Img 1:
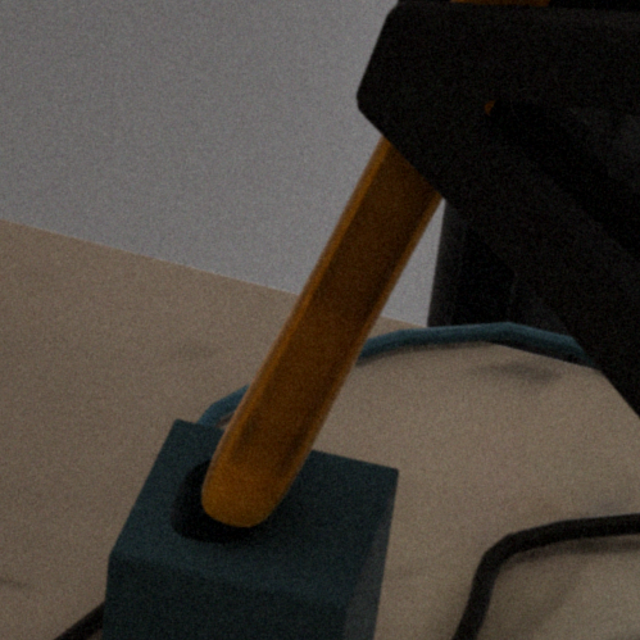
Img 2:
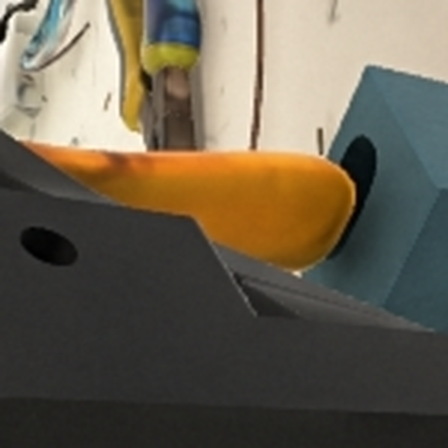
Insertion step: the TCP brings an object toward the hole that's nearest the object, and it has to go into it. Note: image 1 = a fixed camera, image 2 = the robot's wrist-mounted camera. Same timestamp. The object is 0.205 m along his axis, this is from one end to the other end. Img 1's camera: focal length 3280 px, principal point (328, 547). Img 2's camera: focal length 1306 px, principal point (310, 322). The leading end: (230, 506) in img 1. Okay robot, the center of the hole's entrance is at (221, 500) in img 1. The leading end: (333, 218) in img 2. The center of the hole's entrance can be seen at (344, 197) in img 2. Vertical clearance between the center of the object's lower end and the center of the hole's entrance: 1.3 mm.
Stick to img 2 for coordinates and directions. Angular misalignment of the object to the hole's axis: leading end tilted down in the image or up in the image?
Up

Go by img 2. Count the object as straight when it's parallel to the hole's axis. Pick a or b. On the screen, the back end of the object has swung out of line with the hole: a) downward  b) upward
a

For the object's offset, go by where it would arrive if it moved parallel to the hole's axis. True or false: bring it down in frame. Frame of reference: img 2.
False

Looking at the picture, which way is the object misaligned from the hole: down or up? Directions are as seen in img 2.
Down

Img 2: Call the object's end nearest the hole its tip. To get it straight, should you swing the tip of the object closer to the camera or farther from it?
closer

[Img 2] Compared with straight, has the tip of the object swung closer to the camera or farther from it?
farther
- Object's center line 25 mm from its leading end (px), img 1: (307, 364)
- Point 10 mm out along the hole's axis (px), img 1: (228, 440)
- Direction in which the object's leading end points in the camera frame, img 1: [-0.41, 0.74, 0.54]
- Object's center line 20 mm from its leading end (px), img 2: (225, 210)
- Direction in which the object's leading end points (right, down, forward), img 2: [0.75, 0.00, 0.67]
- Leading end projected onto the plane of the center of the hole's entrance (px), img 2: (341, 219)
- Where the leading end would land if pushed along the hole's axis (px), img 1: (229, 513)

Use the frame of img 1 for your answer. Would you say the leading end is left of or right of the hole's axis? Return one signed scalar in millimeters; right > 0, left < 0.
1

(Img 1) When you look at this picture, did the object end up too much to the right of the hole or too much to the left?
right

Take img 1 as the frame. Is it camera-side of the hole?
Yes.

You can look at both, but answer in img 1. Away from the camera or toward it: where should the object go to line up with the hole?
Away from it
